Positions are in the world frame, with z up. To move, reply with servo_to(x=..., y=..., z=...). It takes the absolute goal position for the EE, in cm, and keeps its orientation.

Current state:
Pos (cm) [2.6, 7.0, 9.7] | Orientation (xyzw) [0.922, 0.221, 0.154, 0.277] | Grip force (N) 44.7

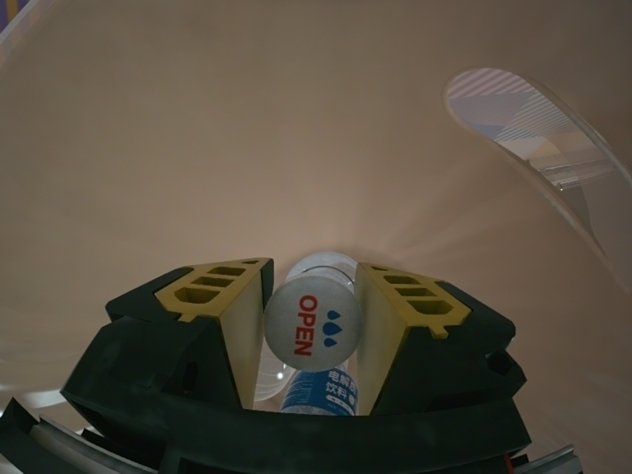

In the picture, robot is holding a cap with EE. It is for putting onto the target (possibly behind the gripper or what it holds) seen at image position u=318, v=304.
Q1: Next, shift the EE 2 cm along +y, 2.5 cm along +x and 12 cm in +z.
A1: servo_to(x=5.1, y=9.0, z=21.7)
